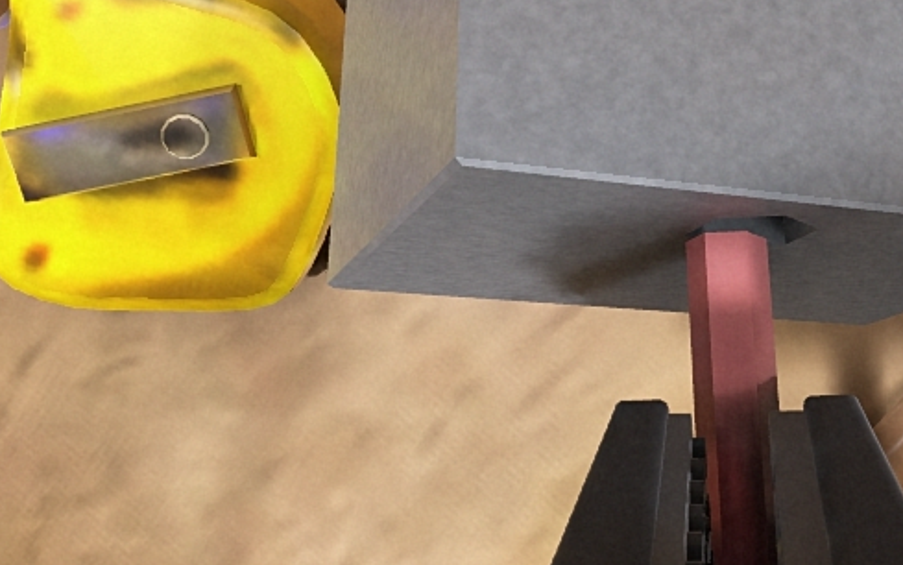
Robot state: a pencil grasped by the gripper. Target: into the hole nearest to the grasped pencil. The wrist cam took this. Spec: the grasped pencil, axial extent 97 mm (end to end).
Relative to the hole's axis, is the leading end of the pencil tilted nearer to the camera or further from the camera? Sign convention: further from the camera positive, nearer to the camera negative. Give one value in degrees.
-1
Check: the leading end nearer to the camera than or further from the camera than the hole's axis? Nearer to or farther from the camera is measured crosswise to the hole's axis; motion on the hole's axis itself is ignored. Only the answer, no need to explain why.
Nearer
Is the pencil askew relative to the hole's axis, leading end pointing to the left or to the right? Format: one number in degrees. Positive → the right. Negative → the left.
1
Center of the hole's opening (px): x=751, y=232
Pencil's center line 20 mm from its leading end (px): x=740, y=466
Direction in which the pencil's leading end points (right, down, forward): [-0.01, -0.90, 0.43]
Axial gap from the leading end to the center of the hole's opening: 1.3 mm
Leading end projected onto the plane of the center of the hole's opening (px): x=724, y=227
